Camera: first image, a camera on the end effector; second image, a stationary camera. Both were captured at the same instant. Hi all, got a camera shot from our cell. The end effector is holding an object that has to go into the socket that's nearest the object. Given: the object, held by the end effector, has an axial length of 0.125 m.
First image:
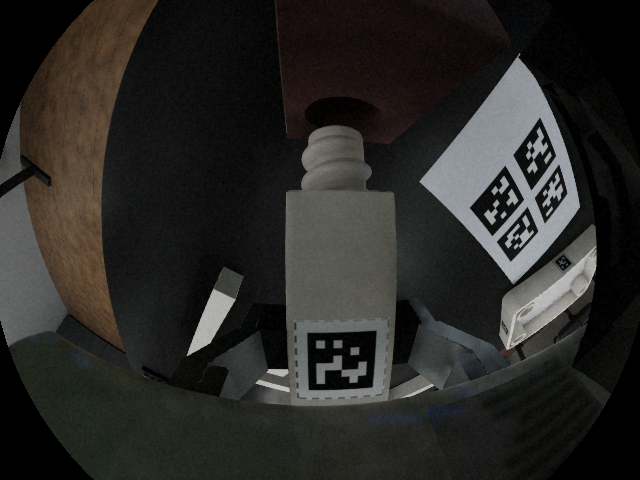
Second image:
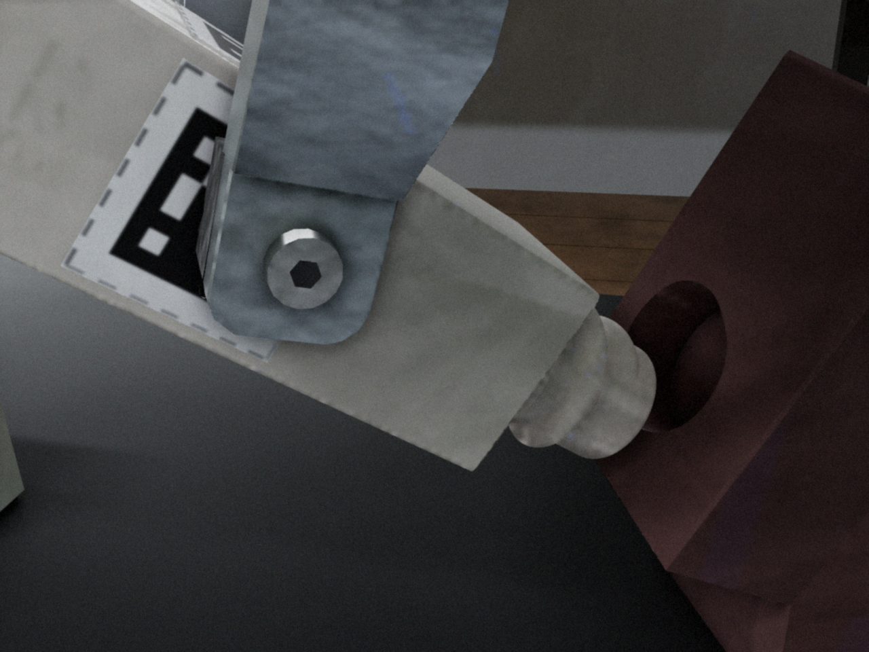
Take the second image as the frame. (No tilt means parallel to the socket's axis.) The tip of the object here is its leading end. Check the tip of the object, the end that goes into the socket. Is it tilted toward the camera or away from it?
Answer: Away from it

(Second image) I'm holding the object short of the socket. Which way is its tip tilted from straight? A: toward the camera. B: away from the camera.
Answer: B

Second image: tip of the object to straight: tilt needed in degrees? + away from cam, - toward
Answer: -2°

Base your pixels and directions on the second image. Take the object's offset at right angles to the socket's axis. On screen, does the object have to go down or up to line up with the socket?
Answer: Up

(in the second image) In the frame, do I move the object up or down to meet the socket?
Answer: up

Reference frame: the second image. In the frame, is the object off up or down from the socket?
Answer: down

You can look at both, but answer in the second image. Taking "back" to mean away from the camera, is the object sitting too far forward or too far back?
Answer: too far back

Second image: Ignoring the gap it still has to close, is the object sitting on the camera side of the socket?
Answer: No

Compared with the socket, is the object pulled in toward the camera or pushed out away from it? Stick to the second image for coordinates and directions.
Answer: Pushed out

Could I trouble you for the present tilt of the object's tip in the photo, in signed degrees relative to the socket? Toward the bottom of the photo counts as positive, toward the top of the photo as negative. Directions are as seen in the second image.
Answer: +7°
